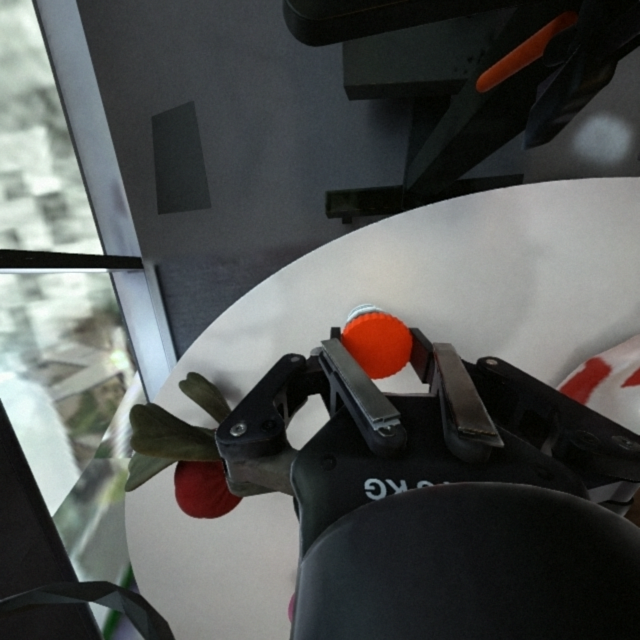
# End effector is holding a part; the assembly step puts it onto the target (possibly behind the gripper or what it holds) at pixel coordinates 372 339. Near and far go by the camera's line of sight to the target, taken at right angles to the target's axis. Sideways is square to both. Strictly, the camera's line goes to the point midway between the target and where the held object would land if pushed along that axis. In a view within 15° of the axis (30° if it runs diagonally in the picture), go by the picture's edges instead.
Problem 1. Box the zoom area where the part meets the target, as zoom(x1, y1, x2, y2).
zoom(330, 300, 460, 430)
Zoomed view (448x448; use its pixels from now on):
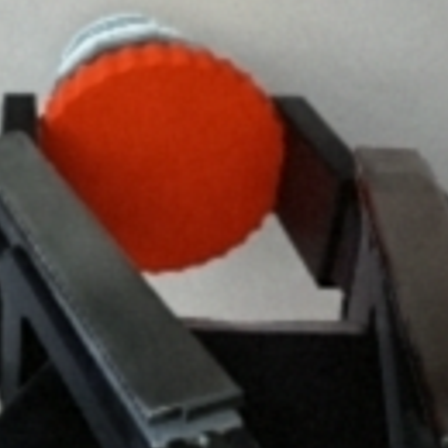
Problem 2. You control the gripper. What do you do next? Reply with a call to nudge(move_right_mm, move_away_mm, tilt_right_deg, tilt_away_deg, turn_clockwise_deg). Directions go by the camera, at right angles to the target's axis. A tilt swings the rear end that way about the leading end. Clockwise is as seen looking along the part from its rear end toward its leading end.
nudge(0.1, -2.1, 1, -13, 0)
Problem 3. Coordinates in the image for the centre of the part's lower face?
(152, 155)
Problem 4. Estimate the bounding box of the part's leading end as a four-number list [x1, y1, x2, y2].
[28, 42, 279, 254]
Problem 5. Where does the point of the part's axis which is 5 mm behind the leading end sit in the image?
(156, 168)
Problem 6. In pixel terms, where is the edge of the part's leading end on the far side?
(185, 249)
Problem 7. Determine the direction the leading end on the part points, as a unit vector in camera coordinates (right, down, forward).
[0.05, -0.42, 0.90]
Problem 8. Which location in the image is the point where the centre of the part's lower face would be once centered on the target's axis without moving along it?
(149, 145)
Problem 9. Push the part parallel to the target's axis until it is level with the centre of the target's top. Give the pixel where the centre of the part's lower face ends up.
(148, 145)
